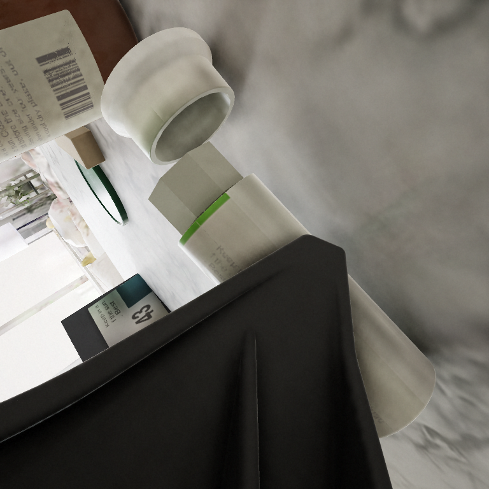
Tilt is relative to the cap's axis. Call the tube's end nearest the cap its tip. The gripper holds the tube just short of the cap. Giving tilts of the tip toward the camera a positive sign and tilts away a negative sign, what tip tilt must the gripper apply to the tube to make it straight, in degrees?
-5°
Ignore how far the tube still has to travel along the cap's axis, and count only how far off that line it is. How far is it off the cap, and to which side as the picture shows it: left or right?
10.2 mm to the left
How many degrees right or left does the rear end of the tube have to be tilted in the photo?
4° left.
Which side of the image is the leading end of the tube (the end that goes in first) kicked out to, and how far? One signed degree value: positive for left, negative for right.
4°
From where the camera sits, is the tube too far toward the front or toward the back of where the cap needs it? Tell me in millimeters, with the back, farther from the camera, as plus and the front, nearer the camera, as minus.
+2.1 mm
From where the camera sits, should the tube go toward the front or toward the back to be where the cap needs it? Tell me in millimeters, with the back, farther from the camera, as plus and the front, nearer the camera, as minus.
-2.1 mm
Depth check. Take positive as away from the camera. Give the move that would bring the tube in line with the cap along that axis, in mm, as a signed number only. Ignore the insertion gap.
-2.1
